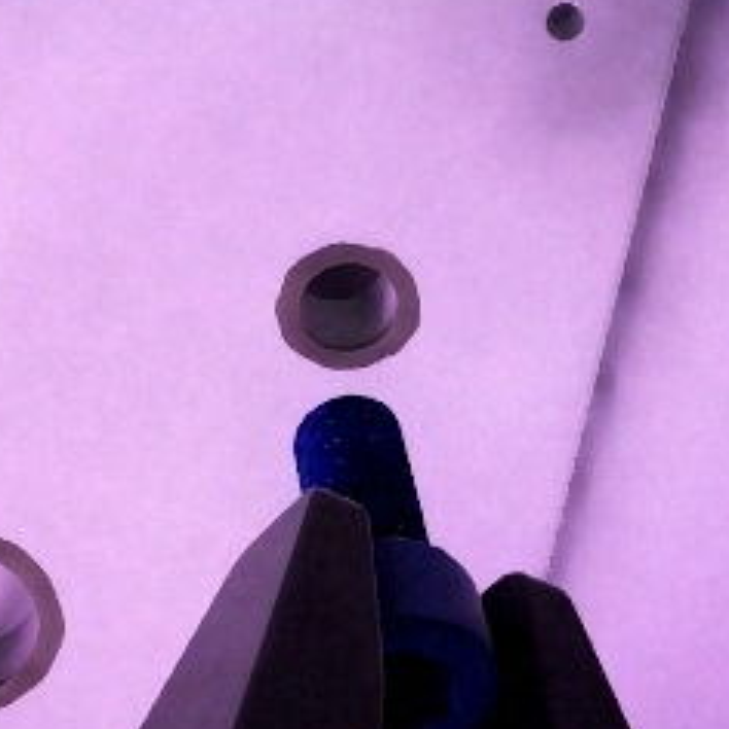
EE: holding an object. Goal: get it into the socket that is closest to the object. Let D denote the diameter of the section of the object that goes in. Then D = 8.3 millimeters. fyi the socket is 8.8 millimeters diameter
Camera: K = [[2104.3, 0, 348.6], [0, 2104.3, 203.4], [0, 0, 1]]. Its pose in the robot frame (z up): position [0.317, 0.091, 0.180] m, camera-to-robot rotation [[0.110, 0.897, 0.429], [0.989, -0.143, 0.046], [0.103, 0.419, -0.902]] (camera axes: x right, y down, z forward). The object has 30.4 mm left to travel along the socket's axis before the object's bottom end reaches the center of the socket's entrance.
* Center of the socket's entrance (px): (348, 307)
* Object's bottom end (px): (346, 435)
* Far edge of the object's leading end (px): (355, 479)
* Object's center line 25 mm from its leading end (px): (387, 657)
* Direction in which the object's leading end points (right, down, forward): [-0.11, -0.47, 0.88]
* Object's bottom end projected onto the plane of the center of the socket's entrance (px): (311, 255)
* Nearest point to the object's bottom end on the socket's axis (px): (389, 494)
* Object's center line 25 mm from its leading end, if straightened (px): (386, 639)
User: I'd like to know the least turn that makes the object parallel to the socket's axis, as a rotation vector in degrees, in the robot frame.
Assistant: [0, -3, 0]
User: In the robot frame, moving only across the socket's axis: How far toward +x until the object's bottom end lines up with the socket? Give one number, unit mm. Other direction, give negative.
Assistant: 5.7
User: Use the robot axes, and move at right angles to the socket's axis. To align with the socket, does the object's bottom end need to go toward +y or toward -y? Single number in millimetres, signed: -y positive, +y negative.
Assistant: -2.6
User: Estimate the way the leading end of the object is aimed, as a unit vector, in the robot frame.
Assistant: [-0.06, 0.00, -1.00]
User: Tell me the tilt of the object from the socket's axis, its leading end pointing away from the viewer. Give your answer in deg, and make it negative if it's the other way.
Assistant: -3
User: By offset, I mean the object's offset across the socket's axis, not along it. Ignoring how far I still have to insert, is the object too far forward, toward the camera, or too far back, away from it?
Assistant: It's too far forward.
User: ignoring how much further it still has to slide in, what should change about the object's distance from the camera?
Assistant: make it farther
